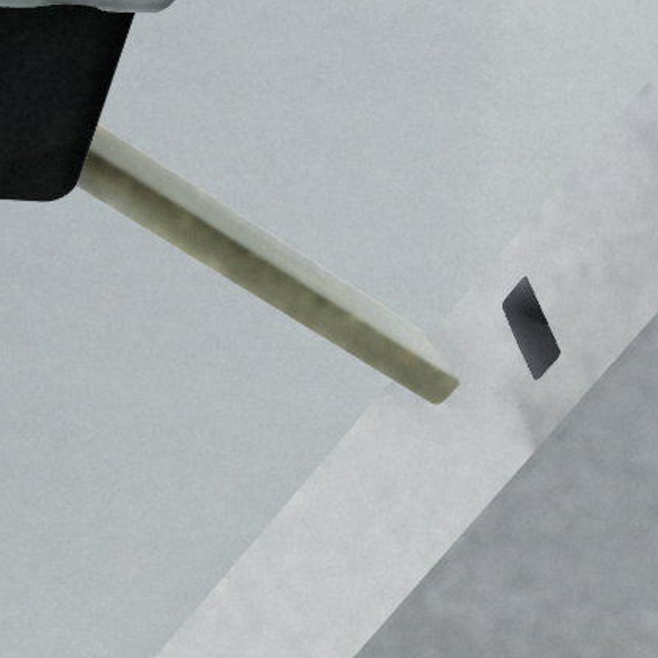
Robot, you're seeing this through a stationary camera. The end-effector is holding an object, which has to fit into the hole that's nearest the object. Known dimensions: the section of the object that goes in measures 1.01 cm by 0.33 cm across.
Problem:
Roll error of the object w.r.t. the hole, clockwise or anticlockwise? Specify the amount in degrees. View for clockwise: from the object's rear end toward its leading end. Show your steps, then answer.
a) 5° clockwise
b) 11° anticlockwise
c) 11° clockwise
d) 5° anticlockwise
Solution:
Across its leading end, its midline runs from [418, 382] to [441, 356]
Matched to the hole, that would run from [417, 380] to [442, 358]
So it's rolled about 11° anticlockwise
Answer: b
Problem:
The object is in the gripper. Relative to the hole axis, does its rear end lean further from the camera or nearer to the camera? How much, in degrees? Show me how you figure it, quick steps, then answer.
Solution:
If it were straight, the object would be seen about 54° from end-on
It's seen about 49° from end-on
Its rear end leans 54 - 49 = 5° nearer to the camera, so its leading end points further from the camera
Answer: Nearer, 5°
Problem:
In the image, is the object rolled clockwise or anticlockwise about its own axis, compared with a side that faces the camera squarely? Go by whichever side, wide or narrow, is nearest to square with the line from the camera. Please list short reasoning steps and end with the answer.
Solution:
Across its leading end, its midline runs from [418, 382] to [441, 356]
Square to the camera, that would run from [420, 384] to [439, 354]
So it's rolled about 14° clockwise
Answer: Clockwise
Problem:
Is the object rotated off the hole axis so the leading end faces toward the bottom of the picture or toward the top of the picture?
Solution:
Down
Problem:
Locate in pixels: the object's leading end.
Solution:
[429, 369]
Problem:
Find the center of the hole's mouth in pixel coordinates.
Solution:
[530, 328]
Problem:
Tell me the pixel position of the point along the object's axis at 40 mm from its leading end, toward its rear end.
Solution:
[123, 178]
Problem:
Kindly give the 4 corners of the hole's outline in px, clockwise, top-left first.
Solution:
[525, 273], [561, 353], [535, 384], [499, 304]
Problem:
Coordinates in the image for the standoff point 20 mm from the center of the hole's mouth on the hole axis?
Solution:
[360, 264]
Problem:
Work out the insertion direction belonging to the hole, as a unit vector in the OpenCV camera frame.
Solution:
[0.75, 0.30, 0.58]
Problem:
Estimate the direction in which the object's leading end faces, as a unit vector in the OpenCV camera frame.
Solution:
[0.64, 0.42, 0.64]
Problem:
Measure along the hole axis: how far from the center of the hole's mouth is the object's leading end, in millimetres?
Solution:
9.8 mm
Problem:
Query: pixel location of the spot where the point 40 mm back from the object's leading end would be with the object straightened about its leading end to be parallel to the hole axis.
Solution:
[69, 236]
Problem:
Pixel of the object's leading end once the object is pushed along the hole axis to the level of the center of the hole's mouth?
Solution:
[512, 399]
